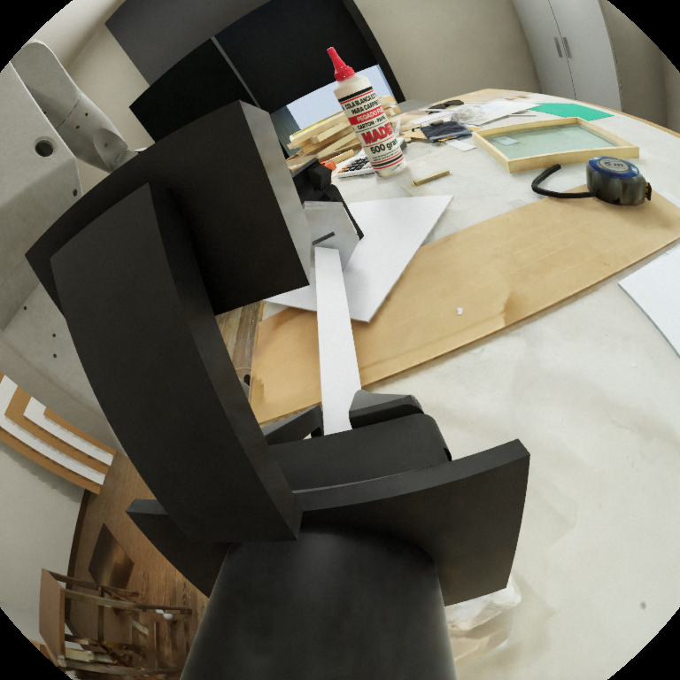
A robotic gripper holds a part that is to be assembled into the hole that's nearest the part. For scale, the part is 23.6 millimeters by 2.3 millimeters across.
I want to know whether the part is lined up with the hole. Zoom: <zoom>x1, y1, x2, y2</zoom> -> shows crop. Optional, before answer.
<zoom>290, 190, 390, 290</zoom>
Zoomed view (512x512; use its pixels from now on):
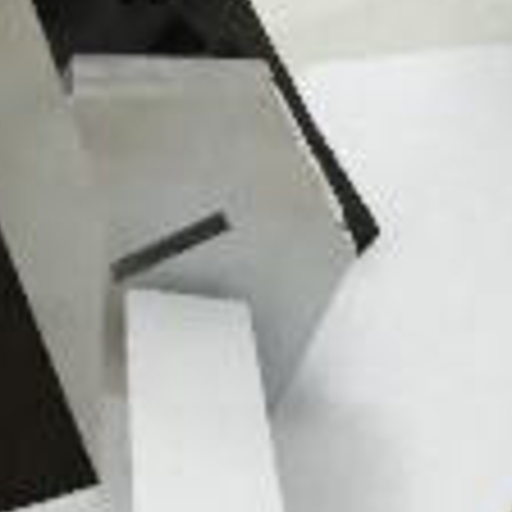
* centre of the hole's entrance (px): (166, 248)
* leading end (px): (186, 300)
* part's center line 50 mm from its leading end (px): (200, 440)
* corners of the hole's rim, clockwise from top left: (101, 268), (221, 210), (231, 228), (112, 285)
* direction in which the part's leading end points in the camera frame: [-0.09, -0.72, 0.69]
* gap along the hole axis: 3.2 mm
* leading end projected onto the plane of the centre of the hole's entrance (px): (185, 293)
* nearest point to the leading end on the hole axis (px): (167, 255)
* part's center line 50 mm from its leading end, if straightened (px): (205, 437)
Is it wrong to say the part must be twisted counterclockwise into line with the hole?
No
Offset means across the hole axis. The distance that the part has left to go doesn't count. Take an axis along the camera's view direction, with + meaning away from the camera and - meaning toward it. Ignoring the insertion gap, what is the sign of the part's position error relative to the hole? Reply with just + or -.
+
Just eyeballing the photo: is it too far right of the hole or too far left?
It's too far right.
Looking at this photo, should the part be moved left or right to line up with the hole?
It should be moved left.
